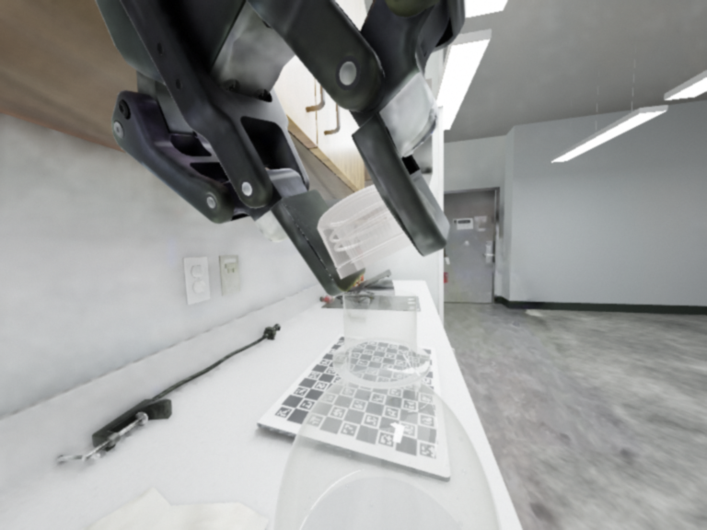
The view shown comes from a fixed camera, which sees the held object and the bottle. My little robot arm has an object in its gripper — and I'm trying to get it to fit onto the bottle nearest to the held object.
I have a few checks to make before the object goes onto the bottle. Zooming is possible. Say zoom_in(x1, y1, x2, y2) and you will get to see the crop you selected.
zoom_in(280, 170, 520, 410)
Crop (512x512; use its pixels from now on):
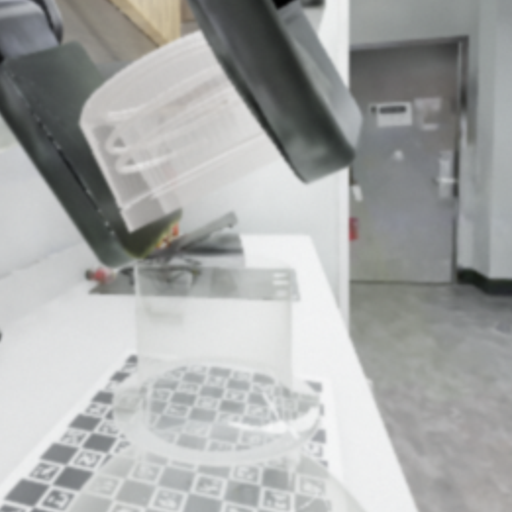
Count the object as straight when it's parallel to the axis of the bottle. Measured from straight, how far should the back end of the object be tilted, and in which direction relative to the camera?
3°, toward the camera
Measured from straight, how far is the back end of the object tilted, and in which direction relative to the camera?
3°, away from the camera
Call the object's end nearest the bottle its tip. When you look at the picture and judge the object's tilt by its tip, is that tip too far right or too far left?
The tip is too far right.
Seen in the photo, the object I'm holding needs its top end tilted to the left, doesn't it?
No
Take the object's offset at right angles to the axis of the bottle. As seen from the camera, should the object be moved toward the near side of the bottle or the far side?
near
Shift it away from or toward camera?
Toward
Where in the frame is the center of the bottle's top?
(213, 386)
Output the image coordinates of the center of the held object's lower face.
(220, 188)
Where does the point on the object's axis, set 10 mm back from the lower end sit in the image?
(191, 130)
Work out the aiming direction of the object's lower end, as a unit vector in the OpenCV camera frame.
[0.44, 0.90, -0.03]
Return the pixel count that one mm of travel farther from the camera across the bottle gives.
2.9
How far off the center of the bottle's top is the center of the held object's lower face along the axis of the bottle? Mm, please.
30.4 mm
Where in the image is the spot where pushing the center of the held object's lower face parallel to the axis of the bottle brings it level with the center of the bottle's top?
(223, 378)
